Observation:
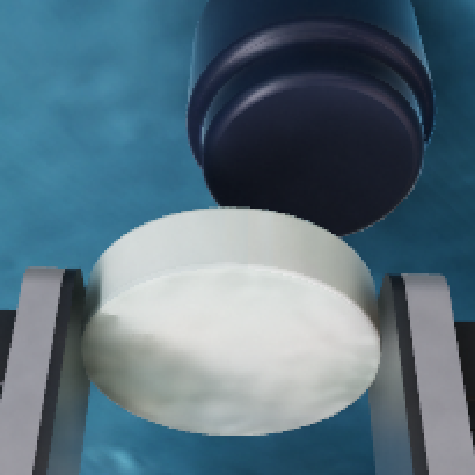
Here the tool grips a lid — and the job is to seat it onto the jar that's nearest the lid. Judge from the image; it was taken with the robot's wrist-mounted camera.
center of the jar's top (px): [311, 168]
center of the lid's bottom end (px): [228, 302]
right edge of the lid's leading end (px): [375, 299]
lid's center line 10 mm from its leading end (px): [227, 362]
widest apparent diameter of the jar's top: 224 px
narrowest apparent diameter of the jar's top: 167 px
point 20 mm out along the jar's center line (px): [317, 258]
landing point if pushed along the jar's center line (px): [230, 176]

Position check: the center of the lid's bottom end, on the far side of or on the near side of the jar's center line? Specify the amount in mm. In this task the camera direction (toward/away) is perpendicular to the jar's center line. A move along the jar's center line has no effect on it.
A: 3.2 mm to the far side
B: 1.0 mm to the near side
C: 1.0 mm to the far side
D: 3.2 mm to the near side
C

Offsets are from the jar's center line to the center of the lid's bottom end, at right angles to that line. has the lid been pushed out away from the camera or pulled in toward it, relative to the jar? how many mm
pushed out away from the camera, 1.0 mm

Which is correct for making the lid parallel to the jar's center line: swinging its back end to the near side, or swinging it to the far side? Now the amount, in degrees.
4 deg to the near side

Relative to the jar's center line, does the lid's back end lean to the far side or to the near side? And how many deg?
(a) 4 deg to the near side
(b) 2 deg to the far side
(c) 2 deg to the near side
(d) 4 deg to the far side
d

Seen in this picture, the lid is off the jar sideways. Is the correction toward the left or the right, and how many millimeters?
Toward the right, 12.6 mm

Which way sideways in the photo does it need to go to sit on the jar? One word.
right
